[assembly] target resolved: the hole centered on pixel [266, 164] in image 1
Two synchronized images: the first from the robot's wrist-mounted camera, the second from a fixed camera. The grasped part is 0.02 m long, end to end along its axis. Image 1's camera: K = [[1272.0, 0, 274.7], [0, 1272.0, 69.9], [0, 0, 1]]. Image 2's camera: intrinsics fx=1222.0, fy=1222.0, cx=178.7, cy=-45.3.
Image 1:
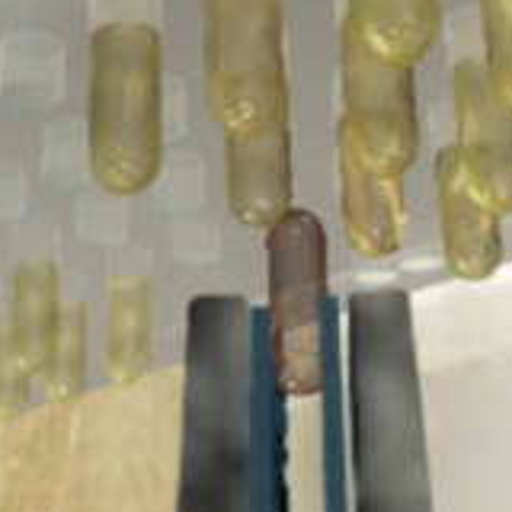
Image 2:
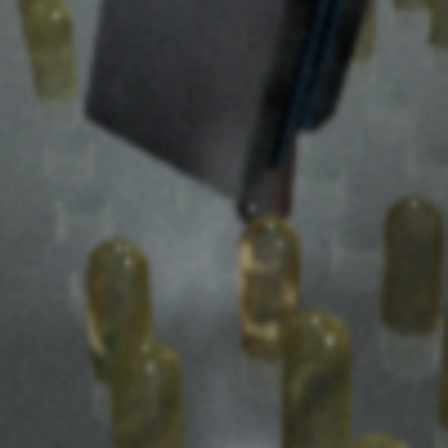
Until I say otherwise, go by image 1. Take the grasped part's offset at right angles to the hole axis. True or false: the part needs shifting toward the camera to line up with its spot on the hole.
False

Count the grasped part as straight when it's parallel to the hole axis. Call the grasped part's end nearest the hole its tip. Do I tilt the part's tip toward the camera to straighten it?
Yes.

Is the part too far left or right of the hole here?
right
